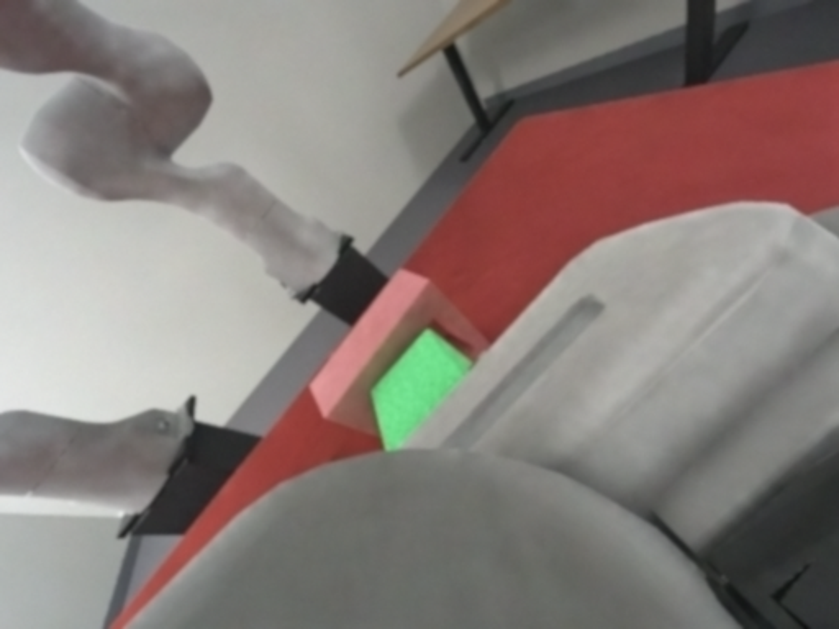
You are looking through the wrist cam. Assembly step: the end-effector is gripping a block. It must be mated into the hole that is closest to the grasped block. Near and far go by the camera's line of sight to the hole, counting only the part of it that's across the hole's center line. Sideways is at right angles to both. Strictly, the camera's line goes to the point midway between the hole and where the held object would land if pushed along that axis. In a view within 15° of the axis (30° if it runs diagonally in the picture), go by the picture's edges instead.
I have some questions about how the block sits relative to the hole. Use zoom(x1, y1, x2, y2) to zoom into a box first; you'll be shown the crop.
zoom(280, 240, 530, 490)
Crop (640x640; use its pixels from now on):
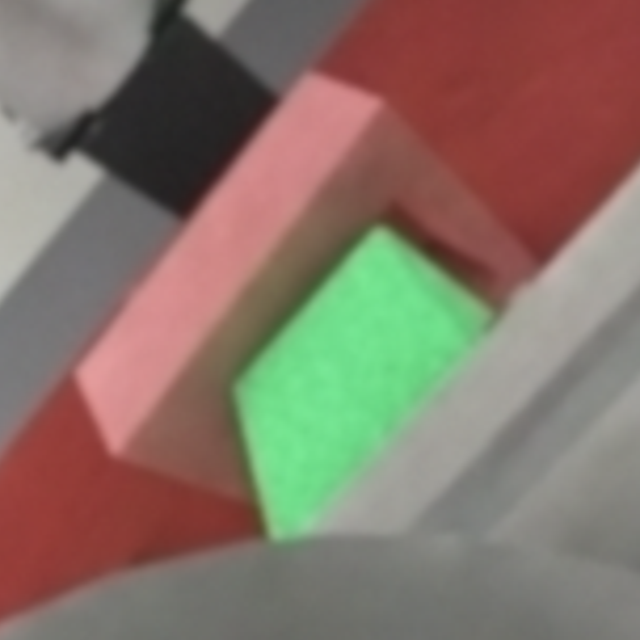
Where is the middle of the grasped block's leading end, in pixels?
(378, 354)
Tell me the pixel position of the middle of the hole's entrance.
(399, 311)
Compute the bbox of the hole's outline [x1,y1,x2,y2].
[275, 182, 501, 422]
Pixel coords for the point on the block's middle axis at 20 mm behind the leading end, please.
(405, 401)
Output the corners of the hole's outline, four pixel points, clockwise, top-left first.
(404, 182), (501, 275), (395, 422), (275, 356)
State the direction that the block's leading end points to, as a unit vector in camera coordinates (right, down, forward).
[-0.31, -0.38, 0.87]
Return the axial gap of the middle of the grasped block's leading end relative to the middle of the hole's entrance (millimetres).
11 mm
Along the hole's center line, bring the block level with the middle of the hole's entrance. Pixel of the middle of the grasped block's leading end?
(356, 335)
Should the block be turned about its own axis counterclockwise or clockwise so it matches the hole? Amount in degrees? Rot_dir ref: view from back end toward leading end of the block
Clockwise, 1.9 degrees
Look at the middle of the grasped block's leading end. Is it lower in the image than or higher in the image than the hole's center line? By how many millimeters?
Lower, 13 mm
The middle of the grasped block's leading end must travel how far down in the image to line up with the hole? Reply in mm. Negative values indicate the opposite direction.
-13
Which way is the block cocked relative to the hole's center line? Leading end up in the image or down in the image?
Up
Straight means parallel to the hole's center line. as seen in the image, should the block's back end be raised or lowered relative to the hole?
it should be raised.
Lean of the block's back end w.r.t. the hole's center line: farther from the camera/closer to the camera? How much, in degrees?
Closer, 9.6 degrees
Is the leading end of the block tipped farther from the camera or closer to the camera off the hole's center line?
Farther
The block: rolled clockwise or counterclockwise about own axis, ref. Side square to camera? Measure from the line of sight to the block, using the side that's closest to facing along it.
Counterclockwise
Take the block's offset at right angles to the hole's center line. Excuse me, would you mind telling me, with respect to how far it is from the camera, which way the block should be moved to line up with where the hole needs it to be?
Farther from the camera
